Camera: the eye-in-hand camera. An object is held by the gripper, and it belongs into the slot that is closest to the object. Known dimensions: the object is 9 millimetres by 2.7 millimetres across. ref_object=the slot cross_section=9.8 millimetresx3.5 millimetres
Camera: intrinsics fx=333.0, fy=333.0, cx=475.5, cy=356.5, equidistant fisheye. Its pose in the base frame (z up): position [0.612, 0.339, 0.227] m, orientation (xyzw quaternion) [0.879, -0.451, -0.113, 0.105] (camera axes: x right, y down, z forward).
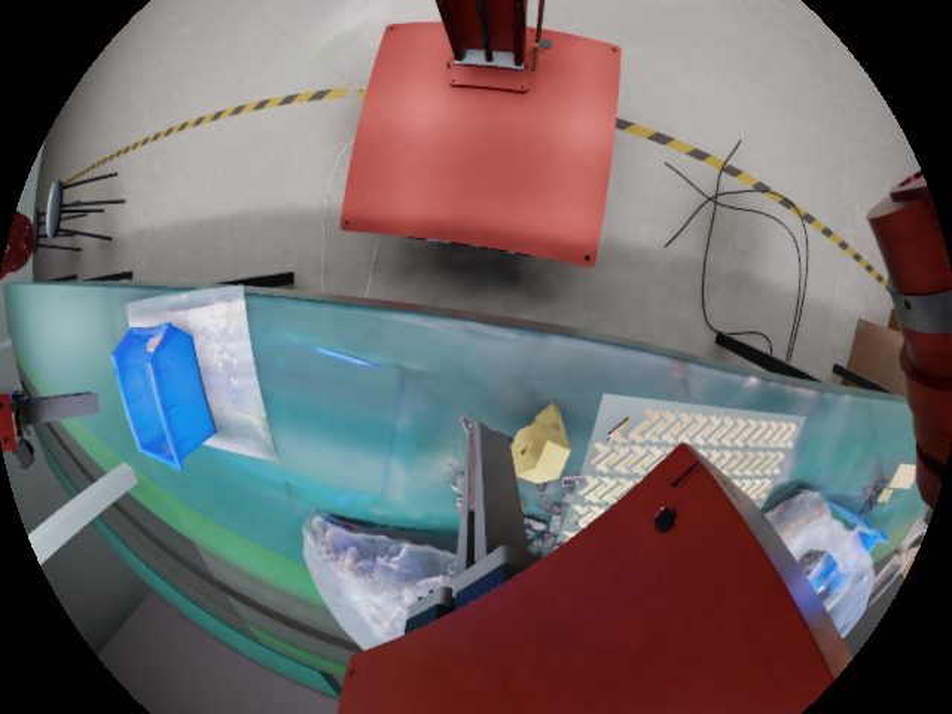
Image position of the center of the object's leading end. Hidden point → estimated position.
(508, 444)
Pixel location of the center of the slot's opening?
(526, 448)
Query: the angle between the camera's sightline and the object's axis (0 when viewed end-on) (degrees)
55°
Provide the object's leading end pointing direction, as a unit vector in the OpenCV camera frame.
[0.80, 0.45, 0.40]
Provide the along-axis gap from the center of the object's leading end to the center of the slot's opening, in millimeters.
14.3 mm
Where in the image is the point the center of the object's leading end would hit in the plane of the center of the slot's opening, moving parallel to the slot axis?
(526, 452)
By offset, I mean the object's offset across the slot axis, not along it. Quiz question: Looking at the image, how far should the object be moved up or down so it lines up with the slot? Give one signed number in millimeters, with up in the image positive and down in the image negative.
+2.1 mm
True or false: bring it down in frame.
False
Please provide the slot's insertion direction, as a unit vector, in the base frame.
[0.00, -0.95, -0.32]
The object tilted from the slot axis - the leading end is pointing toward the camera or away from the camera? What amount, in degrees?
Hard to tell from this view: probably between 5° toward and 24° away. I'd look again from closer, or from another side.
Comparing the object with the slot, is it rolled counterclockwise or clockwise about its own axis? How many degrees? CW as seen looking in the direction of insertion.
Can't tell exactly from this view: somewhere between 6° clockwise and 32° counterclockwise. A closer look or another angle would help.
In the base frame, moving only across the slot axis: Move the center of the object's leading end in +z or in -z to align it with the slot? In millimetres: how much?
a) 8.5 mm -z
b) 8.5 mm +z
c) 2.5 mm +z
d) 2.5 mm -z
d
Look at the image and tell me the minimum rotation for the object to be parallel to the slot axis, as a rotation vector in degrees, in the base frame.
[0, 0, 1]
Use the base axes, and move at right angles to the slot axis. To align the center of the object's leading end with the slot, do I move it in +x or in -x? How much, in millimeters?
+x, 0.8 mm
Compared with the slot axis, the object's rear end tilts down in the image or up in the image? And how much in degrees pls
Can't tell exactly from this view: somewhere between 6° up and 24° down. I'd look again from closer, or from another side.
